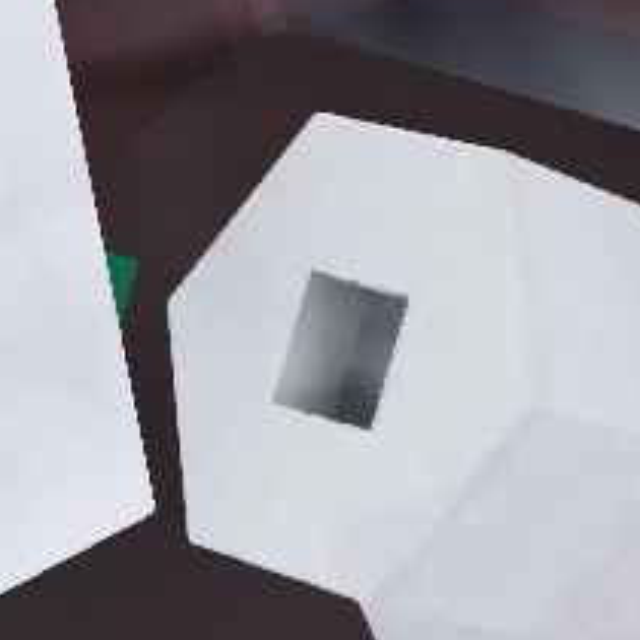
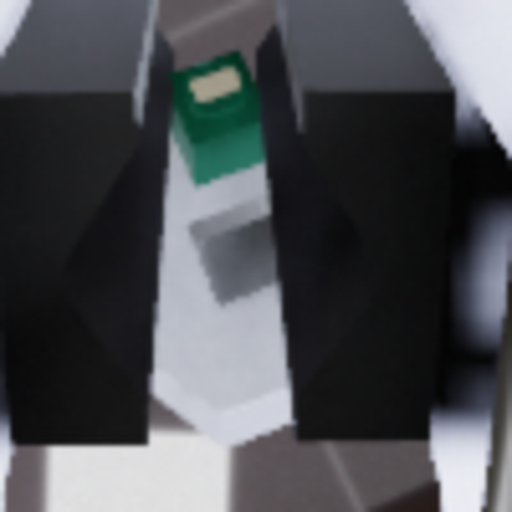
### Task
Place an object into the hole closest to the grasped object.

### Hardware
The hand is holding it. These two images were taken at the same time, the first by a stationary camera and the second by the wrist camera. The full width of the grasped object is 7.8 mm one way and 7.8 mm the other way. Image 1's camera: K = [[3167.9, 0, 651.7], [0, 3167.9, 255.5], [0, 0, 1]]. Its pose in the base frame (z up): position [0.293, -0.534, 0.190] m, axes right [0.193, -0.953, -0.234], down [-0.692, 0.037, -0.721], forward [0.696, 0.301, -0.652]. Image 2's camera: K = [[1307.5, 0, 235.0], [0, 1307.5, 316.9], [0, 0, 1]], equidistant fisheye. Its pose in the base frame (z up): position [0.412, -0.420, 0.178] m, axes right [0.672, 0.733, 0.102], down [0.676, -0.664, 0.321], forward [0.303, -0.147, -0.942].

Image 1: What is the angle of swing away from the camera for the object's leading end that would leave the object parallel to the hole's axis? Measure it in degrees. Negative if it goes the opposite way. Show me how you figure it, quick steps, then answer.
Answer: If it were straight, the object would be seen about 48° from end-on
It's seen about 50° from end-on
Its tail end leans 50 - 48 = 2° further from the camera, so its leading end points nearer to the camera
Final answer: 2

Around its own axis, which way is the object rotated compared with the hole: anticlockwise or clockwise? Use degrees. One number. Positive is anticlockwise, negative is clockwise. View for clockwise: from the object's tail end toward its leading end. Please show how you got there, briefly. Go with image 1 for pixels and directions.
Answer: Across its leading end, its midline runs from (72, 359) to (102, 251)
Matched to the hole, that would run from (71, 359) to (102, 252)
So it's rolled about 0°
Final answer: 0

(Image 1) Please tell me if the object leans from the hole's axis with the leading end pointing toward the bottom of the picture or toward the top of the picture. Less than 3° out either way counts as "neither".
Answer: neither

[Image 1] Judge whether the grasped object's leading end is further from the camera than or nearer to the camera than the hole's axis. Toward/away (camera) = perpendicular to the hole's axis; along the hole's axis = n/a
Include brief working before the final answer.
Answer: Image 1: leading end at (87, 305), hole at (340, 349)
Image 2: leading end at (217, 141), hole at (245, 248)
Let g be the gap along the axis, d the offset away from image 1's camera, and s the offset downward in image 1
s ≈ 2.2 mm
In image 1 it looks 17.9 mm out along the axis: 0.69 g + 0.72 d = 17.9
In image 2 it looks -2.4 mm across the axis (right is positive): 0.94 d - 0.33 s = -2.4
Solving: g = 27.8 mm, d = -1.8 mm
Final answer: nearer
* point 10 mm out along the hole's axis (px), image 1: (251, 322)
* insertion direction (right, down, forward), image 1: [0.59, 0.23, 0.78]
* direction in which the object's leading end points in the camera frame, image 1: [0.61, 0.22, 0.76]
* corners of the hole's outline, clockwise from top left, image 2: (185, 224), (270, 193), (305, 273), (219, 306)
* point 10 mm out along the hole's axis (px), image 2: (244, 218)
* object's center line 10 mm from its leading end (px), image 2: (216, 94)
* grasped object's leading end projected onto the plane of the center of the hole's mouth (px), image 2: (224, 237)
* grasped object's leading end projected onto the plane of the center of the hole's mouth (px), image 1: (348, 381)

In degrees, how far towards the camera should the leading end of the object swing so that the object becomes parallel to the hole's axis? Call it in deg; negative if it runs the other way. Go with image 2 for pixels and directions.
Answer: -1
